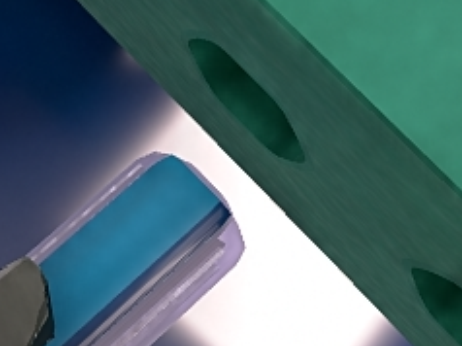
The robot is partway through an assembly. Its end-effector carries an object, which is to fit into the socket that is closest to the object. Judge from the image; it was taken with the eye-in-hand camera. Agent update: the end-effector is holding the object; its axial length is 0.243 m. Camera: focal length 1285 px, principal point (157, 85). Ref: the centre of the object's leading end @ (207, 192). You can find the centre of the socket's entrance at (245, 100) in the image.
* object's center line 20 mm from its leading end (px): (114, 276)
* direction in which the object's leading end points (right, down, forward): [0.73, -0.63, 0.27]
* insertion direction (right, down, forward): [0.74, -0.64, 0.19]
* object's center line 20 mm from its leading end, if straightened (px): (113, 277)
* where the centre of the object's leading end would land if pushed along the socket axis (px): (284, 122)

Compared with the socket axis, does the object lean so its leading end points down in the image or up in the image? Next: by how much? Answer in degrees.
0 deg

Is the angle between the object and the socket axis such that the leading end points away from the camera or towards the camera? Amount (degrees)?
4 deg away

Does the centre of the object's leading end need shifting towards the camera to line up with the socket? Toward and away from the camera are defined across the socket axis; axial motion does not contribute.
no

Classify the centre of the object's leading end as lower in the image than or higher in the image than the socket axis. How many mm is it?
7.0 mm lower

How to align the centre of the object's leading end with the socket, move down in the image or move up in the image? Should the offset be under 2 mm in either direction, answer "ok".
up
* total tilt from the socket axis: 4 deg
